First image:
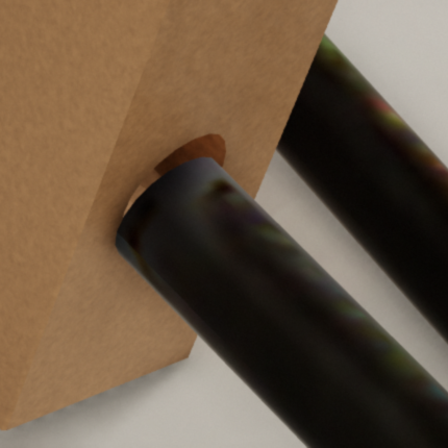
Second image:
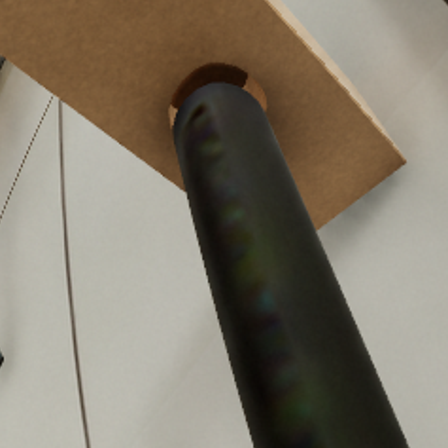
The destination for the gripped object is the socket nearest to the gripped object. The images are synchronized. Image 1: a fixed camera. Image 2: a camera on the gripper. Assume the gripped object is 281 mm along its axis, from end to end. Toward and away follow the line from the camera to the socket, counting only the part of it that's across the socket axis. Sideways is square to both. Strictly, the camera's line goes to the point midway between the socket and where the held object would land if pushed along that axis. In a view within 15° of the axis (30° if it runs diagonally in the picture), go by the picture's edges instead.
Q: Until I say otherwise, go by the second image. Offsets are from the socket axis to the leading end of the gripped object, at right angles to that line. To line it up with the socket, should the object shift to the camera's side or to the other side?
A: the camera's side
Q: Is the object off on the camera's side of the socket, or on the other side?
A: the other side
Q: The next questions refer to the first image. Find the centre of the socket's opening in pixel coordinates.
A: (175,187)
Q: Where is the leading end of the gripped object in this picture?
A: (167,206)
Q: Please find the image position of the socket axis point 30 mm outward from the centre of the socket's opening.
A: (314,324)
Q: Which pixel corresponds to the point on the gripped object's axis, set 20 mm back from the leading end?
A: (256,297)
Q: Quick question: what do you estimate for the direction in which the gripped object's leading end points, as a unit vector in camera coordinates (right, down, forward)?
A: [-0.64, -0.62, 0.45]
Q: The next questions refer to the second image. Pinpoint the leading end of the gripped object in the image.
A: (217,124)
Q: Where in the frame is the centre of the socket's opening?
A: (216,108)
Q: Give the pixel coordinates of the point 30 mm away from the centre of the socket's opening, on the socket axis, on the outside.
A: (257,212)
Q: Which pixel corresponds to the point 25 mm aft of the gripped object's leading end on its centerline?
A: (246,211)
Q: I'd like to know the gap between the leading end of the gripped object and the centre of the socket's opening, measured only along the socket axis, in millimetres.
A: 1.1
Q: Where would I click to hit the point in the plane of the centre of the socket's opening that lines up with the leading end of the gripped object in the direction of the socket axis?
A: (216,121)
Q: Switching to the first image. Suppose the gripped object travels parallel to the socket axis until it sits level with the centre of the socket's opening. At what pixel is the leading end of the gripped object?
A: (162,201)
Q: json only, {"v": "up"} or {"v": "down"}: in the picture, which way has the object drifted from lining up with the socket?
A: {"v": "down"}
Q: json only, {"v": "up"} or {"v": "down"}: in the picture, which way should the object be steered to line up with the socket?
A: {"v": "up"}
